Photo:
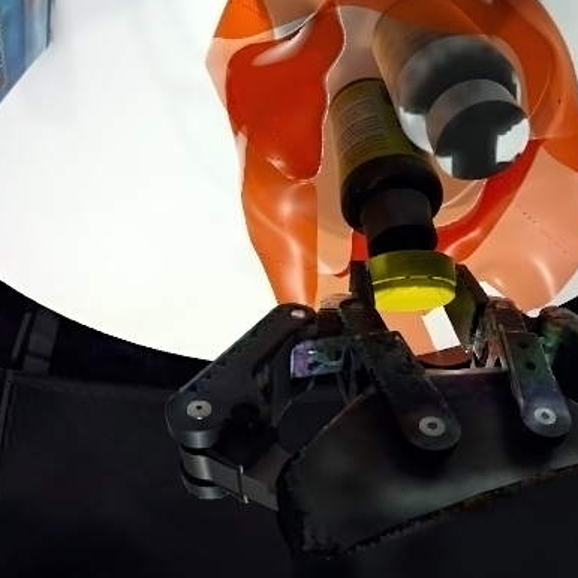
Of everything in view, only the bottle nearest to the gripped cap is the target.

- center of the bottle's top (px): (403, 247)
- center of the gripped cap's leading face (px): (408, 267)
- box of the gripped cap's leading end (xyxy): [361, 249, 454, 281]
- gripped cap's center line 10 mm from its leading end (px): (409, 289)
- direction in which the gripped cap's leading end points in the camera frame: [0.05, -0.90, 0.43]
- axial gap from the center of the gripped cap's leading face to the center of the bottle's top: 9 mm
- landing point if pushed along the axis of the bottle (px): (404, 250)
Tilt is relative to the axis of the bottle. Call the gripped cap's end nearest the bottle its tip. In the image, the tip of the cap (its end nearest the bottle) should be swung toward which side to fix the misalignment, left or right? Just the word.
left
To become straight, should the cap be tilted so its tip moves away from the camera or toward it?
It should be tilted so its tip moves away from the camera.
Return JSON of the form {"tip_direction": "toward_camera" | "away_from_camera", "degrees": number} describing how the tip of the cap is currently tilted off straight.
{"tip_direction": "toward_camera", "degrees": 13}
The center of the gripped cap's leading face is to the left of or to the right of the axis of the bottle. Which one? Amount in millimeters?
0 mm
